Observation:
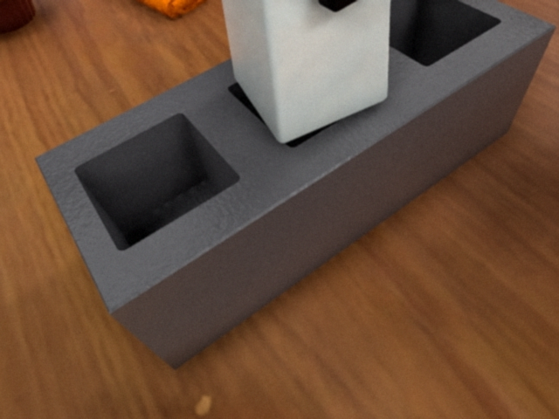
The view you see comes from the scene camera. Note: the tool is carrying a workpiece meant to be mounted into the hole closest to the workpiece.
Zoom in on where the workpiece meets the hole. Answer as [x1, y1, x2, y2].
[190, 0, 480, 290]
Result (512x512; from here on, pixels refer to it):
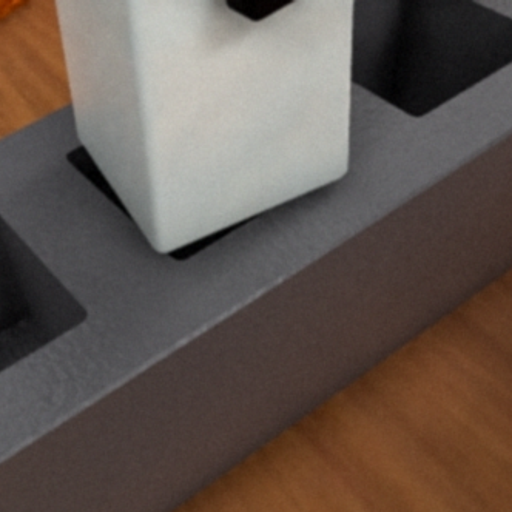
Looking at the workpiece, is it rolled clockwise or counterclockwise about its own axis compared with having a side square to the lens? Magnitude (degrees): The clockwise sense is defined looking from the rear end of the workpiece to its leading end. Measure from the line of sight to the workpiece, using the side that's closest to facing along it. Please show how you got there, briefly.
Across its leading end, its midline runs from (114, 194) to (294, 120)
Square to the camera, that would run from (106, 166) to (308, 146)
So it's rolled about 25° counterclockwise
So: 25 degrees counterclockwise
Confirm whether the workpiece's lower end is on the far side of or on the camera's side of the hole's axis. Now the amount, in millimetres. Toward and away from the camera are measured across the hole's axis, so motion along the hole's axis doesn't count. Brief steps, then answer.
Leading end at (206, 156), hole at (200, 158)
Gap along the axis ≈ 1.4 mm
Pushed straight in, it lands at (206, 162)
Its miss has a component of 5.1 px towards the camera
Scale that way ≈ 3.7 px/mm
Offset = 5.1 / 3.7 = 1.4 mm
So: 1.4 mm to the camera's side
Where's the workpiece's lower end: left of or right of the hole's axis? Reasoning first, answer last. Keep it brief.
Leading end at (206, 156), hole at (200, 158)
Gap along the axis ≈ 1.4 mm
Pushed straight in, it lands at (206, 162)
Its miss has a component of 6.3 px right
Scale that way ≈ 5.71 px/mm
Offset = 6.3 / 5.71 = 1.1 mm
So: Right
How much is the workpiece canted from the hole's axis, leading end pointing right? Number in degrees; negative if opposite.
0
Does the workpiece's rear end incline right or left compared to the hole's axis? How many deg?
0 degrees
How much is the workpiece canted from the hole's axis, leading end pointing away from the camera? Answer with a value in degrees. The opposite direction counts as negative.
1
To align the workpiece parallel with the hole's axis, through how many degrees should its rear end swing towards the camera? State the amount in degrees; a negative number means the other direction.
-1
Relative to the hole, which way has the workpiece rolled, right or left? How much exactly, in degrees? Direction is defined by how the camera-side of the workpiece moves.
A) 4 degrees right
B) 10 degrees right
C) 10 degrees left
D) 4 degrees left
C
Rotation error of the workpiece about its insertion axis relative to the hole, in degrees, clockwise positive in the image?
+10
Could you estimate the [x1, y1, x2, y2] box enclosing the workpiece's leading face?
[76, 71, 351, 259]
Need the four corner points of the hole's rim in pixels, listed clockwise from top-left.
(62, 155), (217, 73), (348, 161), (178, 264)
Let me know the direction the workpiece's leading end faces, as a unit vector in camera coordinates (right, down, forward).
[0.11, 0.56, 0.82]
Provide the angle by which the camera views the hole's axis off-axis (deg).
51
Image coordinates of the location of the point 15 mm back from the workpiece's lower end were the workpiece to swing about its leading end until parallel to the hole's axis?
(201, 78)
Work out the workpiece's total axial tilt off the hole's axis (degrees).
1
